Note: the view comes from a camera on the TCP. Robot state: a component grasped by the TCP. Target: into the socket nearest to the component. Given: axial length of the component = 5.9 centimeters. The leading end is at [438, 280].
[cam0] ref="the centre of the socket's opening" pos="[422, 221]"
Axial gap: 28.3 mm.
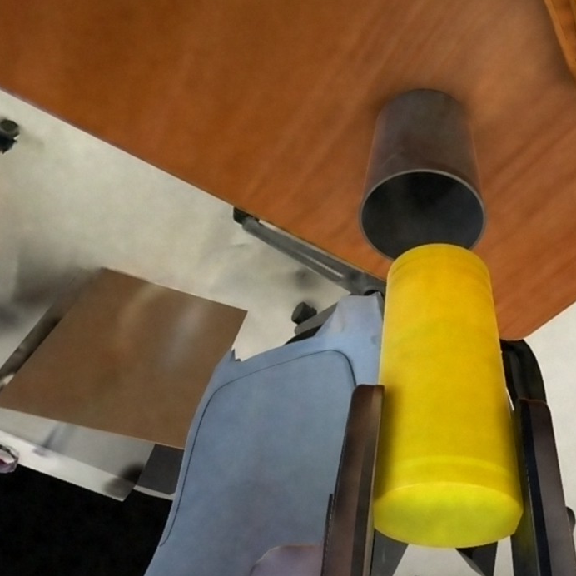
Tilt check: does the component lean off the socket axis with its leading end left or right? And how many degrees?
0°

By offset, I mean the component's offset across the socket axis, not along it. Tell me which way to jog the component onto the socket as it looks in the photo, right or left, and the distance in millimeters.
Left, 5 millimeters

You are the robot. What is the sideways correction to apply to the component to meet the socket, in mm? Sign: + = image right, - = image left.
-5 mm

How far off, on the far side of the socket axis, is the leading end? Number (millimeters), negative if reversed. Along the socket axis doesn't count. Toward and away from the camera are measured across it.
-2

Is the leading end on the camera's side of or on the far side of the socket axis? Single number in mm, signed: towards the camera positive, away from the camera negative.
2

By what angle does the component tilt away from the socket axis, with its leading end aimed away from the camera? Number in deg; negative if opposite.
0
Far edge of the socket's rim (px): [422, 265]
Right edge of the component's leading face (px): [489, 280]
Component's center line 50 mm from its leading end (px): [444, 466]
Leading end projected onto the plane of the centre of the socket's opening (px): [436, 217]
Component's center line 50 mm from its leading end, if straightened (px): [443, 466]
